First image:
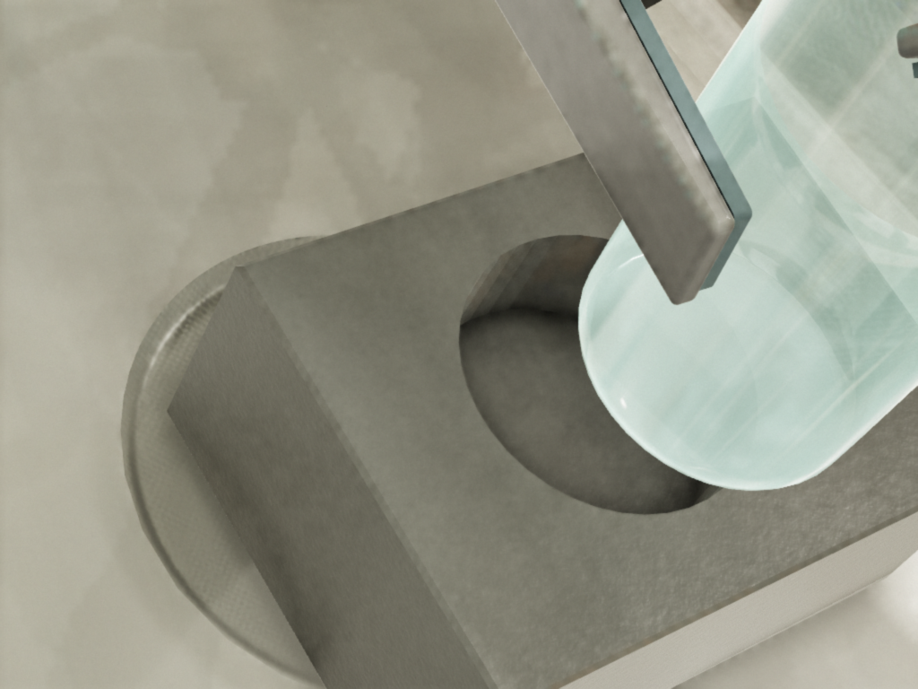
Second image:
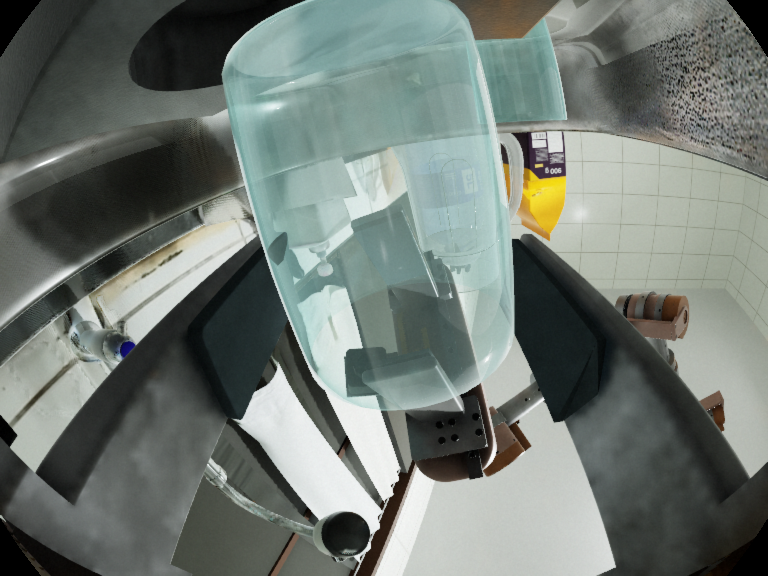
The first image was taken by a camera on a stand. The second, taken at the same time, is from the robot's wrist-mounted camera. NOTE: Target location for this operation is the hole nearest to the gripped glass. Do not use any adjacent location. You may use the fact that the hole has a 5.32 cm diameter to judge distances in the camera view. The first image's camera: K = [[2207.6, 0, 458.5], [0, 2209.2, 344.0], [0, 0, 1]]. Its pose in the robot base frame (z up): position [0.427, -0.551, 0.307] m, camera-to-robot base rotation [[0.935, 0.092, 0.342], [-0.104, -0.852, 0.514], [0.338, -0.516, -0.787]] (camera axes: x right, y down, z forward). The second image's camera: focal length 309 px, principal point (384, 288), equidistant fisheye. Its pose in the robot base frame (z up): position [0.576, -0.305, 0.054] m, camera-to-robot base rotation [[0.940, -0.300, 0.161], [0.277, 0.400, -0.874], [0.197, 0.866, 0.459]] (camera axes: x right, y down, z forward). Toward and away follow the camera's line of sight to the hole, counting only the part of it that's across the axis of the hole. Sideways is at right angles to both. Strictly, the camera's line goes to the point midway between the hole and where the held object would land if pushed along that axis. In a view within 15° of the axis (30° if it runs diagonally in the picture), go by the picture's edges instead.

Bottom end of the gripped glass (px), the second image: (343, 40)
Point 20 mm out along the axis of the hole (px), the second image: (278, 126)
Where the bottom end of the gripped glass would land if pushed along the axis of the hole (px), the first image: (702, 375)
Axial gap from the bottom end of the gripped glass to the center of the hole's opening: 4 mm
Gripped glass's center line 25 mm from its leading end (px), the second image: (368, 148)
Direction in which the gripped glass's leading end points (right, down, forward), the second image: [-0.21, -0.87, -0.45]
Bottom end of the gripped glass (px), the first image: (713, 362)
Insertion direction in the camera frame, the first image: [-0.34, 0.52, 0.79]
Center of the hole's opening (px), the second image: (259, 41)
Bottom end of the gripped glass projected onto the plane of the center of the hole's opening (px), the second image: (339, 23)
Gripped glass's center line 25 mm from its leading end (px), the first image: (782, 279)
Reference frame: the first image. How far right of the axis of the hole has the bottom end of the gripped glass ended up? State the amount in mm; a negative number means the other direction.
+12
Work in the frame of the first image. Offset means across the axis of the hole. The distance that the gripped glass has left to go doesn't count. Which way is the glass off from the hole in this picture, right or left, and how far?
Right, 12 mm
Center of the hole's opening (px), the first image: (611, 369)
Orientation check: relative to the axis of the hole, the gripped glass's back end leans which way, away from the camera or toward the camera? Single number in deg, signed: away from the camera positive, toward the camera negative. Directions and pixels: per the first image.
+1
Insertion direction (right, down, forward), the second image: [-0.20, -0.87, -0.46]
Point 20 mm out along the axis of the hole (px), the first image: (660, 305)
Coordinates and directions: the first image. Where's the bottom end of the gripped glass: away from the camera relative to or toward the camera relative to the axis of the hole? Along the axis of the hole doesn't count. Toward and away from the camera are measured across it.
Away
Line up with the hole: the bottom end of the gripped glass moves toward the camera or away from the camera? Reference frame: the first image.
Toward
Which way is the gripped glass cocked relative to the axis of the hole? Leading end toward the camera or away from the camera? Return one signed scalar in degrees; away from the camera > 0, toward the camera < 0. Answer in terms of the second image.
+1
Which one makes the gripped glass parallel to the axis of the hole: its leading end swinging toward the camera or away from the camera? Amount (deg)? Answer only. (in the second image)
1 deg toward
